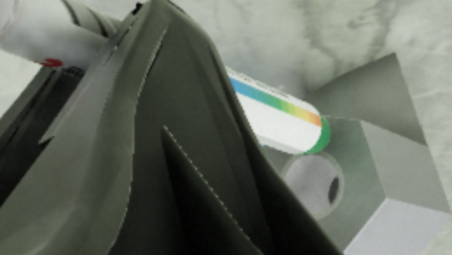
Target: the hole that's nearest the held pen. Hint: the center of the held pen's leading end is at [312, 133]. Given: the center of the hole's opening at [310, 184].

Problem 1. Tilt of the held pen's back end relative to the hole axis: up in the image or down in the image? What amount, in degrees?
up, 1°
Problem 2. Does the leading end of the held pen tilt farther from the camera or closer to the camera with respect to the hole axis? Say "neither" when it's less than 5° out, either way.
neither
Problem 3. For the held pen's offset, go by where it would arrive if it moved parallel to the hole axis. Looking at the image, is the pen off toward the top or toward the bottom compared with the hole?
It's off toward the top of the image.
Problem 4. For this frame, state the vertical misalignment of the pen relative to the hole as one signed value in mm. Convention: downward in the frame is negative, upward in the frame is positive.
+10.4 mm
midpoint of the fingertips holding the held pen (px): [98, 18]
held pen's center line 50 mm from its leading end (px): [191, 85]
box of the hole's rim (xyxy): [284, 154, 338, 214]
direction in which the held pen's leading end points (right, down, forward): [0.54, 0.20, 0.82]
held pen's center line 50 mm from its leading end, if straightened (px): [183, 90]
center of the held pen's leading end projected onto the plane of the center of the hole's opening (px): [316, 135]
